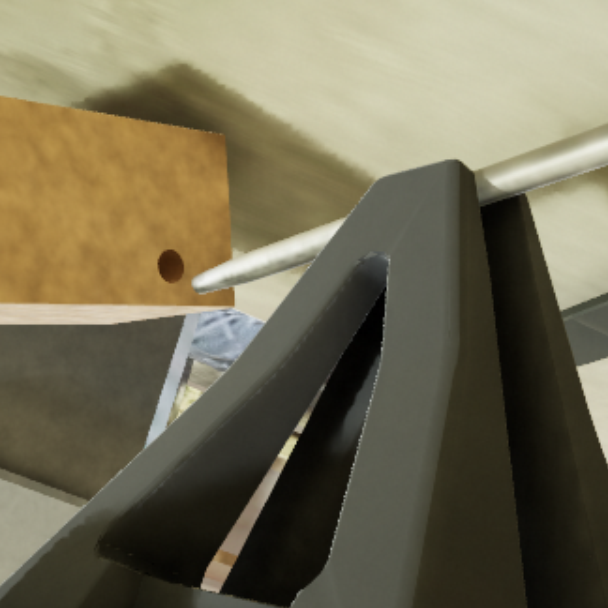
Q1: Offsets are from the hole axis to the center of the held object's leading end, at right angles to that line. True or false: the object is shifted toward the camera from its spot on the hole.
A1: False
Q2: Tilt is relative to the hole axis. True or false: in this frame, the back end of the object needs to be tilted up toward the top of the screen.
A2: False
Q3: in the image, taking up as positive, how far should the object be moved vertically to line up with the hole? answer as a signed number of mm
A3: +3.9 mm
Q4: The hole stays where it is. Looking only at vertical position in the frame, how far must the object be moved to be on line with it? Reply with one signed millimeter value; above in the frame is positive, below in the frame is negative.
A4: +3.9 mm
